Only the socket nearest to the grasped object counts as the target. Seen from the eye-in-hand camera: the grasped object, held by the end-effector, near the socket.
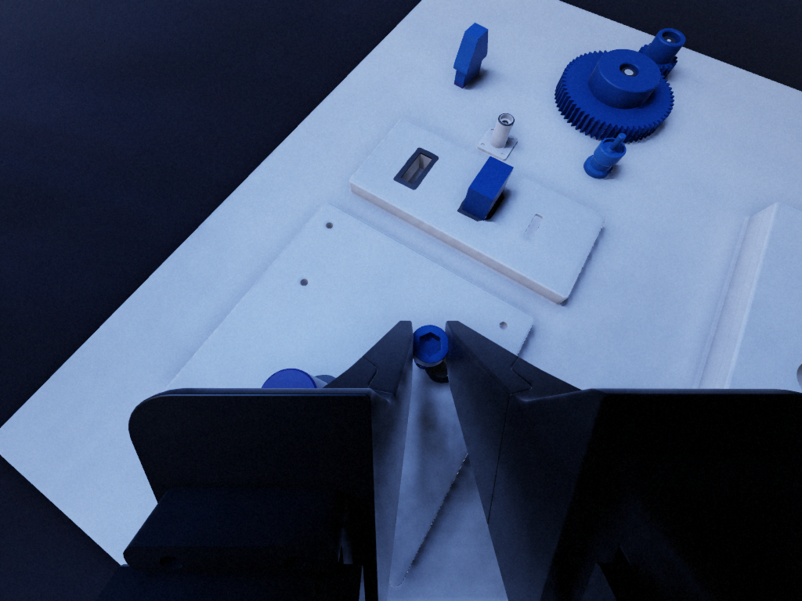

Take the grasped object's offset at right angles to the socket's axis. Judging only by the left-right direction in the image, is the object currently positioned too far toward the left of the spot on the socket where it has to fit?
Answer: Yes
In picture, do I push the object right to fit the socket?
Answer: Yes
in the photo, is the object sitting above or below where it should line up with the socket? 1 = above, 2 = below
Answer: 1
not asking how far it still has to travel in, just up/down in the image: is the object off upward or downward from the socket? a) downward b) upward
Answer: b
